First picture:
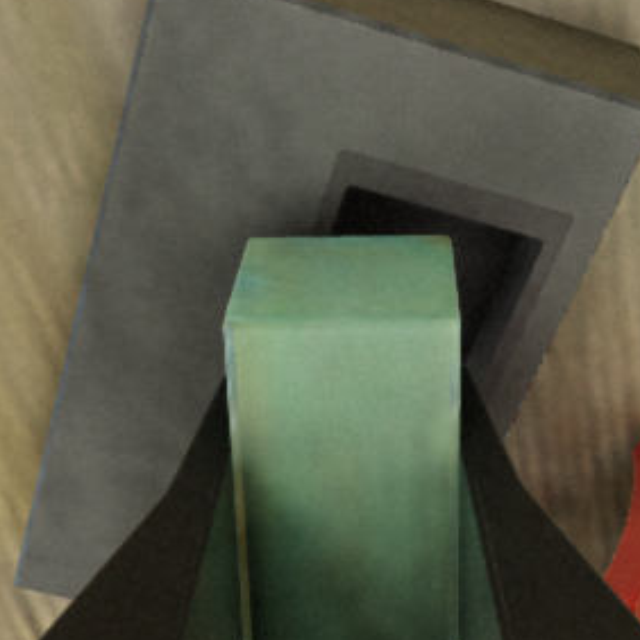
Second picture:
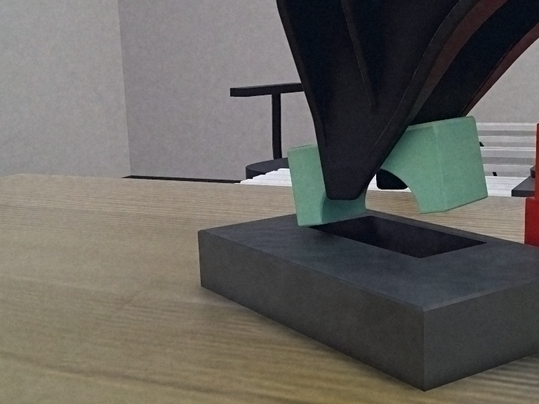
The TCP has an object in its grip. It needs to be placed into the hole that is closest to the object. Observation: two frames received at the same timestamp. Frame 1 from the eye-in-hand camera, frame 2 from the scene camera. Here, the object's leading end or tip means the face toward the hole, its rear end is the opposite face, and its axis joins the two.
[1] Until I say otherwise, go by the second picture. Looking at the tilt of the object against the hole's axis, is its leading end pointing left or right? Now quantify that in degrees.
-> Right, 9°
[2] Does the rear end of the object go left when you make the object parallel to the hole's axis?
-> No
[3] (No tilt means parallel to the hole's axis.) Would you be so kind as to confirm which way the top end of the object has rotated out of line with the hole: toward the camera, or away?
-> Away
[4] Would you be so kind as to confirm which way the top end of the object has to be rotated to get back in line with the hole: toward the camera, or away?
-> Toward
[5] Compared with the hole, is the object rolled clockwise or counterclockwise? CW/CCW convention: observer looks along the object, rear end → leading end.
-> Counterclockwise
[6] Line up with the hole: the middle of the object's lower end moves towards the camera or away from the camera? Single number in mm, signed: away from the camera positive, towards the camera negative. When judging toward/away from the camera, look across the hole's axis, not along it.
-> 5.0
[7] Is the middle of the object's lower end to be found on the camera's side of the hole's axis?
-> Yes
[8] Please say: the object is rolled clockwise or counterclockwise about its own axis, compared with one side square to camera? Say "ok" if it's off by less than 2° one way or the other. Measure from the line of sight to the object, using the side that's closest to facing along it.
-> Clockwise
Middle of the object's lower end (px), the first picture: (354,417)
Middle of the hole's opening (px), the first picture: (385,370)
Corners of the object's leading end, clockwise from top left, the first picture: (247,235), (451,233), (450,581), (266,583)
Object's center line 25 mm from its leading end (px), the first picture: (347,509)
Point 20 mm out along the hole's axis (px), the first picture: (380,455)
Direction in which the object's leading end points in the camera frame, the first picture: [-0.01, -0.33, 0.94]
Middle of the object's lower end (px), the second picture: (390,212)
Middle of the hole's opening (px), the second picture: (392,234)
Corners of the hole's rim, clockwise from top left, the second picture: (307,227), (370,215), (488,242), (419,258)
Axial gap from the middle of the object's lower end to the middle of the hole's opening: 9.0 mm
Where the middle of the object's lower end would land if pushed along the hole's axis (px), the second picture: (391,237)
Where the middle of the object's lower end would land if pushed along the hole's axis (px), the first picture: (357,381)
